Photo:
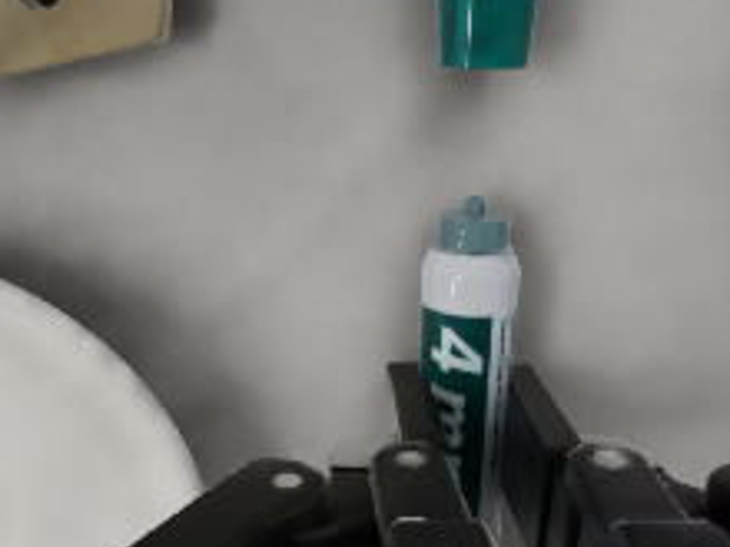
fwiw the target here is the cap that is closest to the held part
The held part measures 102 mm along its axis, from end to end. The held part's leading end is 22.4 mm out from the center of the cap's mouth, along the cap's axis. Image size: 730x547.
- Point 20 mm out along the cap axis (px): (475, 184)
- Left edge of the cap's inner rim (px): (442, 65)
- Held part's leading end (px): (475, 195)
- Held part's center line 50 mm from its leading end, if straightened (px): (460, 447)
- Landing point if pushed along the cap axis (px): (483, 65)
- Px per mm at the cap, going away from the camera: 0.3
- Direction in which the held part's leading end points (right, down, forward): [0.01, -0.96, -0.27]
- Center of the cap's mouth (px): (483, 66)
